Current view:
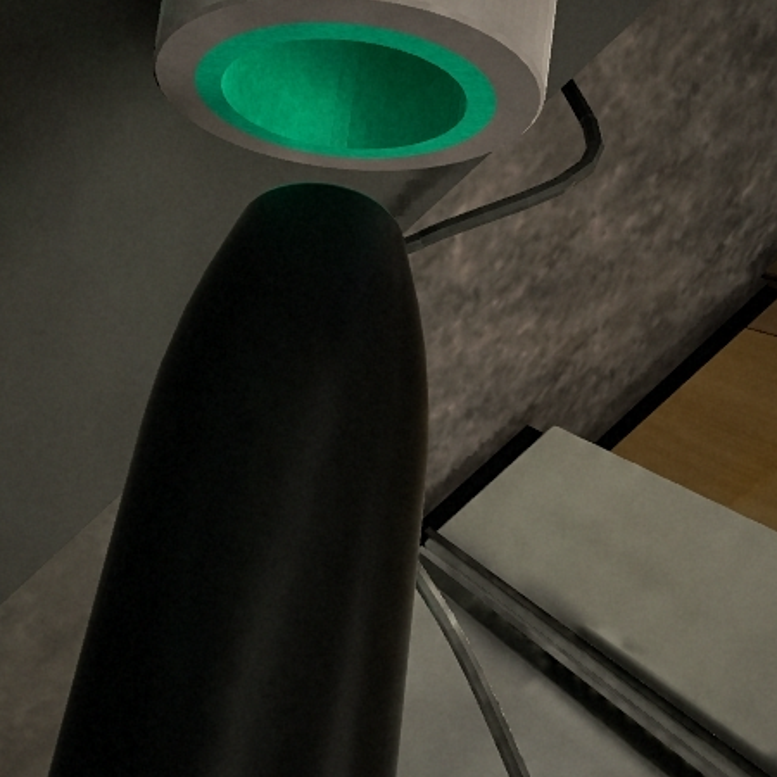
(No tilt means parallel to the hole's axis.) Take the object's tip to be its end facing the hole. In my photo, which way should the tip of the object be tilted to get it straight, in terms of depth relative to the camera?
Toward the camera
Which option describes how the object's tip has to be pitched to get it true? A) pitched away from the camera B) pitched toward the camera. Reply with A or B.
B
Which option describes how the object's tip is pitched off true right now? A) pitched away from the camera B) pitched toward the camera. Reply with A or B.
A
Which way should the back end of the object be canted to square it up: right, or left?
It should be canted right.
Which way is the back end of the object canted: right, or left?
It's canted left.
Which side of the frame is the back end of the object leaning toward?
Left
